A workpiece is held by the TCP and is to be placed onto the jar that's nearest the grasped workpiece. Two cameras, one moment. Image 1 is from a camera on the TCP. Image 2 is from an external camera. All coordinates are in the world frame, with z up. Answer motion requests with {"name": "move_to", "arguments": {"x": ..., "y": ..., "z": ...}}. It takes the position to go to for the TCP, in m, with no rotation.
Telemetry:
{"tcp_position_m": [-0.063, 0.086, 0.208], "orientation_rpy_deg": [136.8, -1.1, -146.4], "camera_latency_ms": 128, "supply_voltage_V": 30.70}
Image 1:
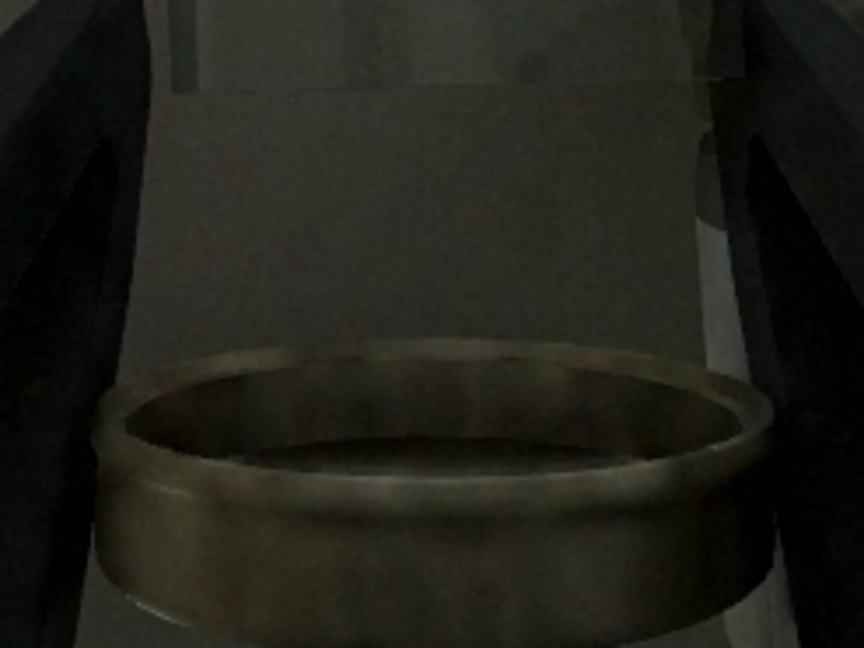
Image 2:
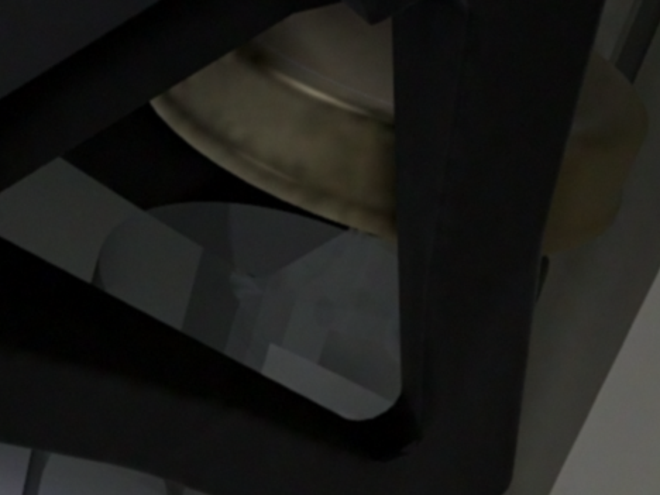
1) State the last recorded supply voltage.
30.70 V
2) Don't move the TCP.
{"name": "move_to", "arguments": {"x": -0.063, "y": 0.086, "z": 0.208}}
